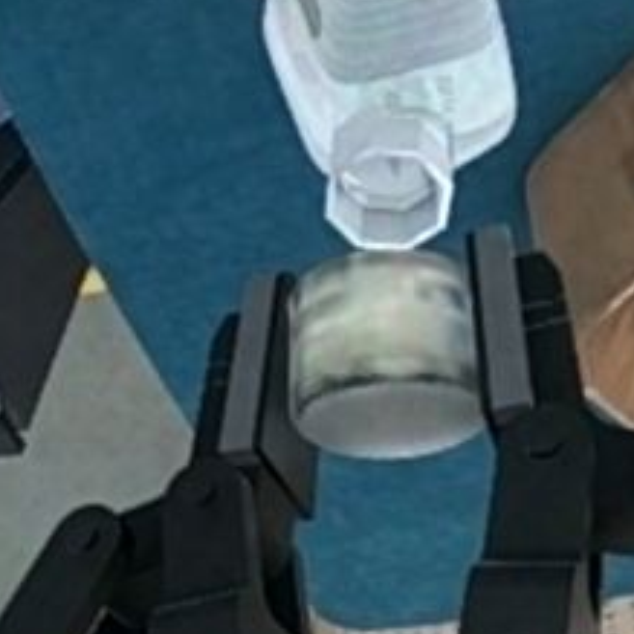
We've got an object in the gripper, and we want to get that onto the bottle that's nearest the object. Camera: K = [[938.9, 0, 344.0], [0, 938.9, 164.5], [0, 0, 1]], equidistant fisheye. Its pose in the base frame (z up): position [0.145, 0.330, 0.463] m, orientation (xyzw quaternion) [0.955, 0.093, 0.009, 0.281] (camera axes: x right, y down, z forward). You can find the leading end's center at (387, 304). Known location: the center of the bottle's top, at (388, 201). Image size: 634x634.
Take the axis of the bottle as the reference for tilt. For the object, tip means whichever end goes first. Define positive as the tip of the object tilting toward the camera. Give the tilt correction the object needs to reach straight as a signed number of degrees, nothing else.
-17
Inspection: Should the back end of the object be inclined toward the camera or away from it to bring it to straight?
The back end should be inclined 17° toward the camera.
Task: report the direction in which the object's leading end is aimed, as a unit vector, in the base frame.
[-0.11, 0.27, -0.96]
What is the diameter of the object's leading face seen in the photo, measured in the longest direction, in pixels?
197 px
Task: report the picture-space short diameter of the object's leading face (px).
105 px
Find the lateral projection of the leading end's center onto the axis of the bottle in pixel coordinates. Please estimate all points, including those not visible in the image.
(388, 332)
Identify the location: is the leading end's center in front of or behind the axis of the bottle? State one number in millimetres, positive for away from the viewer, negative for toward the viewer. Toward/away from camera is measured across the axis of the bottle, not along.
-6.3
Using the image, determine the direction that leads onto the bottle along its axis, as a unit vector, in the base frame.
[0.00, 0.00, -1.00]
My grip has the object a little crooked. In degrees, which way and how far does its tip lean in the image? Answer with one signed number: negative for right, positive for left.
3°
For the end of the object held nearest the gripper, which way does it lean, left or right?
right
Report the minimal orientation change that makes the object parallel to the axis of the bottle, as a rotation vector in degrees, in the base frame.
[-16, -6, 0]
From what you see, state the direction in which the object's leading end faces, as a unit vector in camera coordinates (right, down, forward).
[-0.02, -0.76, 0.65]
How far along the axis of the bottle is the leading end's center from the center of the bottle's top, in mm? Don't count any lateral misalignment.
38.9 mm
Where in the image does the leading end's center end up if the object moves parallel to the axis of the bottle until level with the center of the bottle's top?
(386, 175)
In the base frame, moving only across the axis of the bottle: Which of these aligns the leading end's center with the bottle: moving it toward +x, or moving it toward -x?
+x
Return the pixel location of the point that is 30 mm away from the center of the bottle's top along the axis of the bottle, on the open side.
(388, 298)
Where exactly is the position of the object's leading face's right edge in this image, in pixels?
(485, 300)
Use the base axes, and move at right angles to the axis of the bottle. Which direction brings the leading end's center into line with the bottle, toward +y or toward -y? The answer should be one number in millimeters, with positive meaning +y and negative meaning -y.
-6.1
